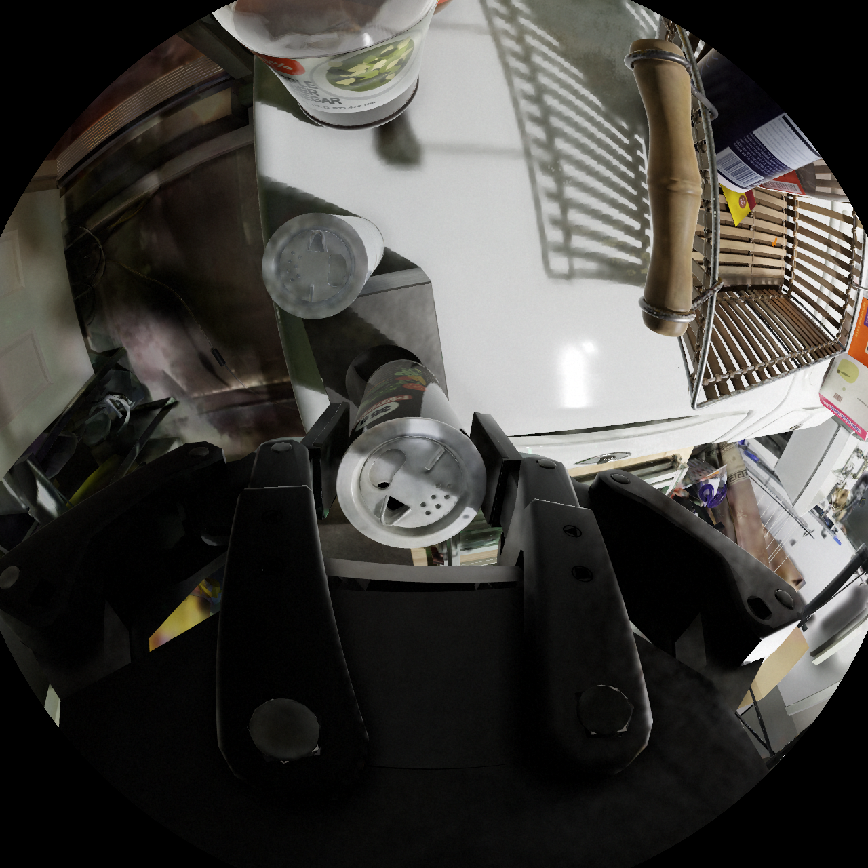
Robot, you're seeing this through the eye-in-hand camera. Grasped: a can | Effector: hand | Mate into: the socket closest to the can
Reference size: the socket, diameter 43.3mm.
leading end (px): [402, 397]
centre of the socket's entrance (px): [386, 383]
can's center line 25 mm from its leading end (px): [404, 412]
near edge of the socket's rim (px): [384, 344]
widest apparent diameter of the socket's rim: 82 px
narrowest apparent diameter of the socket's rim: 73 px
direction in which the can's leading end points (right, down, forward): [-0.11, -0.37, 0.92]
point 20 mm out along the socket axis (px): [386, 402]
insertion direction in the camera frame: [-0.12, -0.58, 0.80]
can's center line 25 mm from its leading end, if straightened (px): [405, 424]
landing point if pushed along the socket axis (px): [402, 392]

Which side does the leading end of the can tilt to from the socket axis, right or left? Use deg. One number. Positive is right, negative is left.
0.6

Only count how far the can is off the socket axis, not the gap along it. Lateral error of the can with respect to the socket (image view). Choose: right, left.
Right

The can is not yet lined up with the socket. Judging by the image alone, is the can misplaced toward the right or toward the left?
Toward the right

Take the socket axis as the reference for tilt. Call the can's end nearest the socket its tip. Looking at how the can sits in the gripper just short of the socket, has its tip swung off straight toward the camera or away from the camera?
Its tip has swung 14.2° away from the camera.

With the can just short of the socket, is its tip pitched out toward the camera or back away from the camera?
Back away from the camera

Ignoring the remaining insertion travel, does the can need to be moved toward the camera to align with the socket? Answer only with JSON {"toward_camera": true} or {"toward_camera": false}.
{"toward_camera": true}

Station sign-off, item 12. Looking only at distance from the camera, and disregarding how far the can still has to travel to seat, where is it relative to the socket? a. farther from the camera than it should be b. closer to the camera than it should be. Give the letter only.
a
